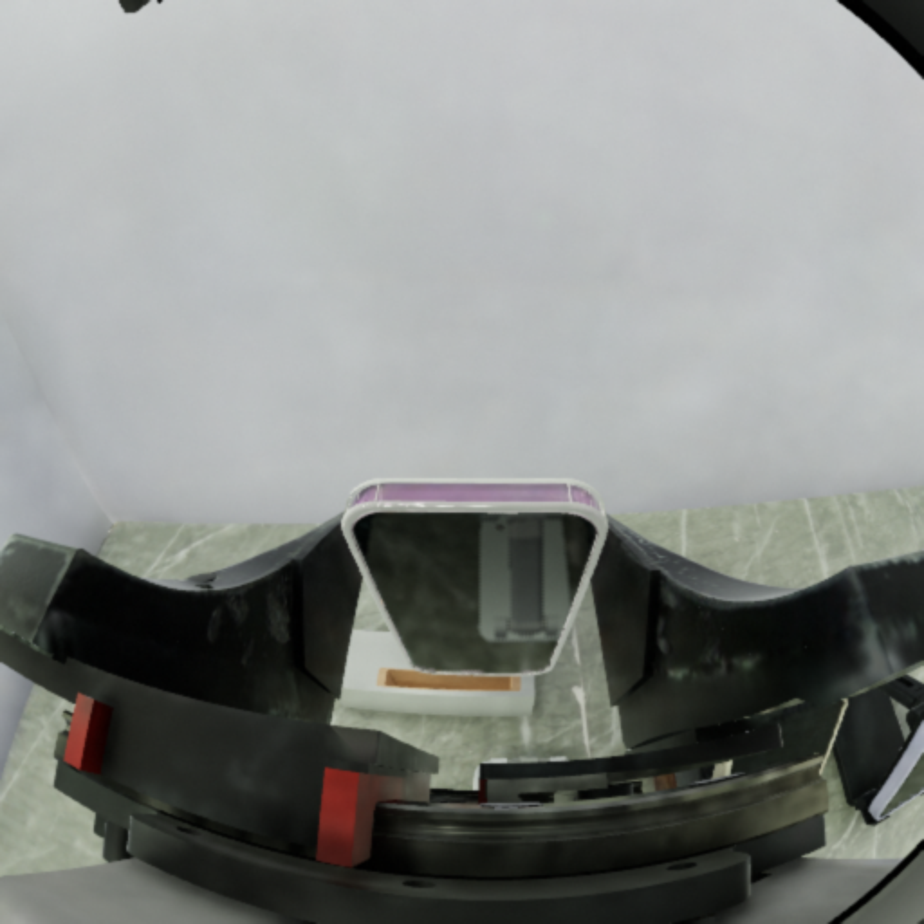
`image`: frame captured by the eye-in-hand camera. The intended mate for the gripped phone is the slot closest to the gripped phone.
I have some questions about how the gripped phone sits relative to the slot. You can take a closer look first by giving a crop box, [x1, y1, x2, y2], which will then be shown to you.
[270, 350, 710, 790]
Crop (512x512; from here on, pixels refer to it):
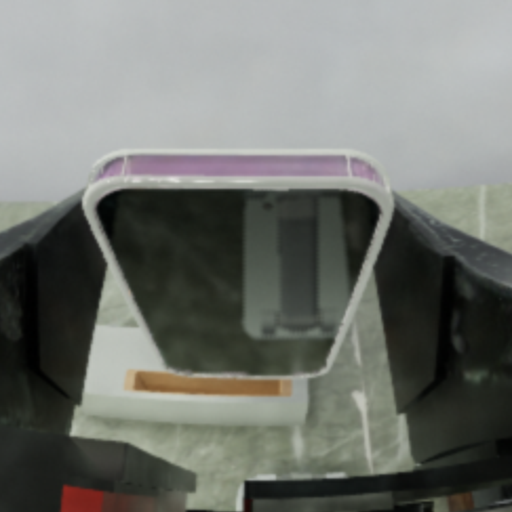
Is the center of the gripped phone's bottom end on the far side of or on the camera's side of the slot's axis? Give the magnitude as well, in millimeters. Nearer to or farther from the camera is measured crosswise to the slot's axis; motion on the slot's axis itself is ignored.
7 mm to the camera's side
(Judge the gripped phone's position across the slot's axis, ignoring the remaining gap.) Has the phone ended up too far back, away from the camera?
No
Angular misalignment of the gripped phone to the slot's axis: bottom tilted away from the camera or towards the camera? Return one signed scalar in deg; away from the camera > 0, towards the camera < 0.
6
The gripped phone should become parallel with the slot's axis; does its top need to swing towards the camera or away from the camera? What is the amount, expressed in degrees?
6° away
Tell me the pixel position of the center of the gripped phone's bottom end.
(245, 368)
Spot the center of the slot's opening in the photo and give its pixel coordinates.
(206, 384)
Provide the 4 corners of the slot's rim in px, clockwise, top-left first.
(136, 371), (281, 375), (281, 395), (133, 390)
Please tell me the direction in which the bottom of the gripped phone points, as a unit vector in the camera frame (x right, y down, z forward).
[0.05, 0.68, 0.73]
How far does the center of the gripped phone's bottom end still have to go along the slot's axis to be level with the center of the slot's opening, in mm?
Hard to tell from this far: roughly 21 to 50 mm. A closer look would help.
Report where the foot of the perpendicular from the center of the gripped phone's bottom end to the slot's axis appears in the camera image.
(200, 363)
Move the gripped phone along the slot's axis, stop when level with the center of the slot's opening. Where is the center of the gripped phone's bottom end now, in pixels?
(247, 389)
